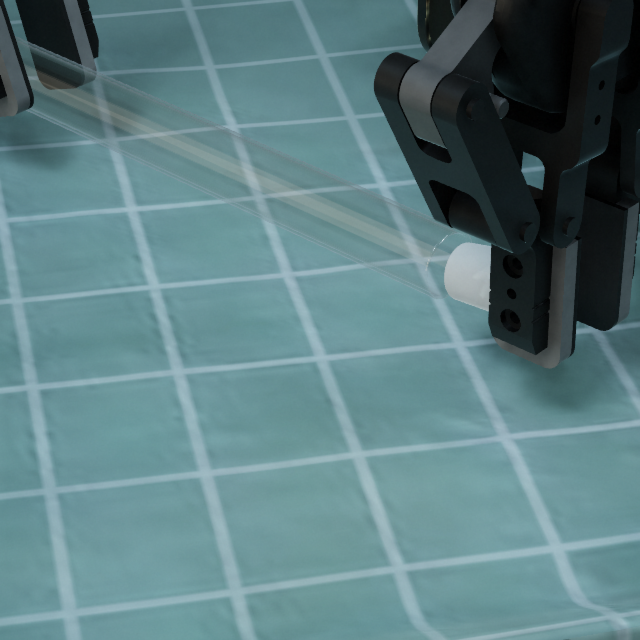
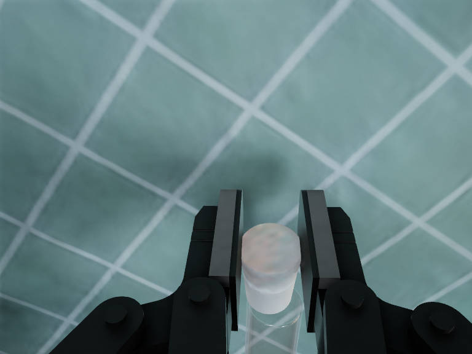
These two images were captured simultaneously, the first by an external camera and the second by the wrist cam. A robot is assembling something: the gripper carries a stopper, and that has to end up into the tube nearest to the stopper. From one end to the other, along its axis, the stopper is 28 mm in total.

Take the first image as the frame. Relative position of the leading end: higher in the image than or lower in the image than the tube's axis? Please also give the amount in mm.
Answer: Lower, 0.1 mm

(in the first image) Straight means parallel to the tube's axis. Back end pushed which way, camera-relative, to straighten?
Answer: Away from the camera.

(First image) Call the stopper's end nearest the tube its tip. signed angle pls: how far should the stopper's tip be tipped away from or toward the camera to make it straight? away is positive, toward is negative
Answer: -4°

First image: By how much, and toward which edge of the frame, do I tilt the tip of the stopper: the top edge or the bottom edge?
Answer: 7° toward the top edge

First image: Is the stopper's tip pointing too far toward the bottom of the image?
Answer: Yes

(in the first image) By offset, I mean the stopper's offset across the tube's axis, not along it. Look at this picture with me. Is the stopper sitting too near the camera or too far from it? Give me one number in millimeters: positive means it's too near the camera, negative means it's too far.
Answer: -2.9 mm

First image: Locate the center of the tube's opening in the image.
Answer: (449, 265)

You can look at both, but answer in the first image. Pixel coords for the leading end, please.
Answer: (461, 270)

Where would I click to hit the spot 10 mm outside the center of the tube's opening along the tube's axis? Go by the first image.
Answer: (478, 278)

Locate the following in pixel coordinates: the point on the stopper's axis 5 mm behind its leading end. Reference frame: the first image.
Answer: (475, 274)

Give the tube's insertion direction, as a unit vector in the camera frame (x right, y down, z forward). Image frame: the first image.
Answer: [-0.73, -0.35, 0.58]

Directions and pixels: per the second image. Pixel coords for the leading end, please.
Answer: (268, 294)

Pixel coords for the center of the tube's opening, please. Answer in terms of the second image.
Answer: (274, 302)

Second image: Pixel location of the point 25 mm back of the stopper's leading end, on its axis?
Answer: (270, 252)

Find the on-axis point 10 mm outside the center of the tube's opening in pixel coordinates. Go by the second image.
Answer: (276, 284)

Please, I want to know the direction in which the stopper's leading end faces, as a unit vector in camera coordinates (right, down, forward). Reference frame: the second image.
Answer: [0.02, 0.70, 0.71]

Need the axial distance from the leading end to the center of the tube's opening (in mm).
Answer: 2.2 mm

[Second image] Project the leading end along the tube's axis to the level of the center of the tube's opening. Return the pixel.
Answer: (268, 298)

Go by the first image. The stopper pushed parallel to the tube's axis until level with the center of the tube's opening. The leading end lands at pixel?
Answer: (455, 267)

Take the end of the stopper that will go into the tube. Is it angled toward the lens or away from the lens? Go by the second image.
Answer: Away from the lens
